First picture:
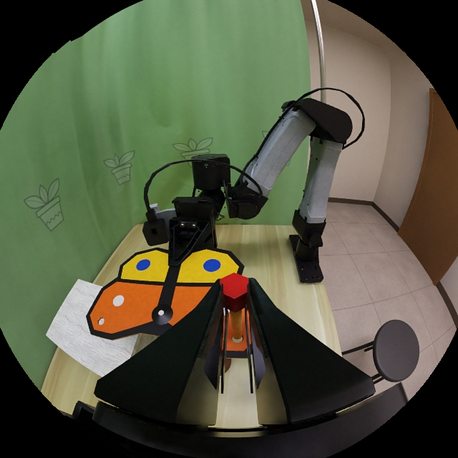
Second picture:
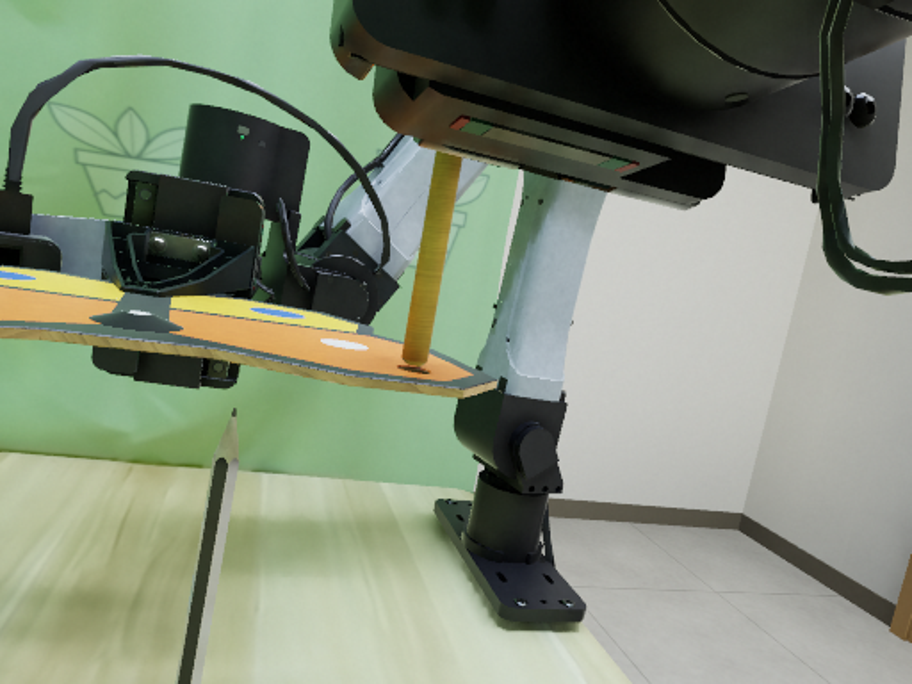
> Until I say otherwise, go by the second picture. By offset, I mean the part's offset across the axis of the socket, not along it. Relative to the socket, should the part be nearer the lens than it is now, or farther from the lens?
Nearer
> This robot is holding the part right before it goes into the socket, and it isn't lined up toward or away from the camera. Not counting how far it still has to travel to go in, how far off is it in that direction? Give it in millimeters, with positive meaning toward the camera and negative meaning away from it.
-2 mm
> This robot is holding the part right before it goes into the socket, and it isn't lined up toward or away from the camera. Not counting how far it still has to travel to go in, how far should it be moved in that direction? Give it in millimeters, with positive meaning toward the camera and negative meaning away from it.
+2 mm
